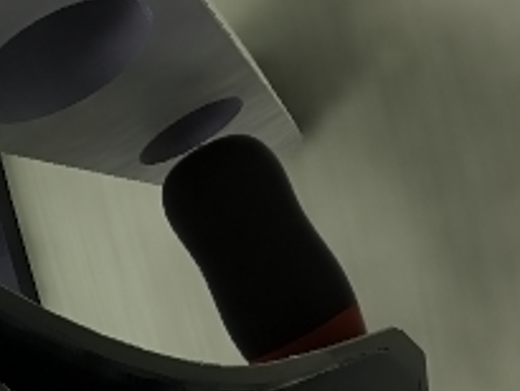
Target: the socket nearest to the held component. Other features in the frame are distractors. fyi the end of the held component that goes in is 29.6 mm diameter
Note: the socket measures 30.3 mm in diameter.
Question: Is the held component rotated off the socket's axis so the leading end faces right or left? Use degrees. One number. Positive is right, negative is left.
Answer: 1
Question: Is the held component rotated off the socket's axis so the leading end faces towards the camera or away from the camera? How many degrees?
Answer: 0°
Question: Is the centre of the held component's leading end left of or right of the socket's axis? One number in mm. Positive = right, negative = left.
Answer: 0
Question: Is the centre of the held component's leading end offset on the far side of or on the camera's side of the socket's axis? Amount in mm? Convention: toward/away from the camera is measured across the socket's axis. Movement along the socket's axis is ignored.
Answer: Can't tell exactly from this view: somewhere between 16 mm to the camera's side and 6 mm to the camera's side. A closer look or another angle would help.
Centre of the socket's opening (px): (191,132)
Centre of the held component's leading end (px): (201,151)
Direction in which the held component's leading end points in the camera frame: [-0.48, -0.86, 0.19]
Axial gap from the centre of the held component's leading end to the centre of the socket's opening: 8 mm
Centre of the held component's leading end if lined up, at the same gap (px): (207,158)
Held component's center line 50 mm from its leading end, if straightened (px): (311,335)
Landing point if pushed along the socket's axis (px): (185,125)
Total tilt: 1°
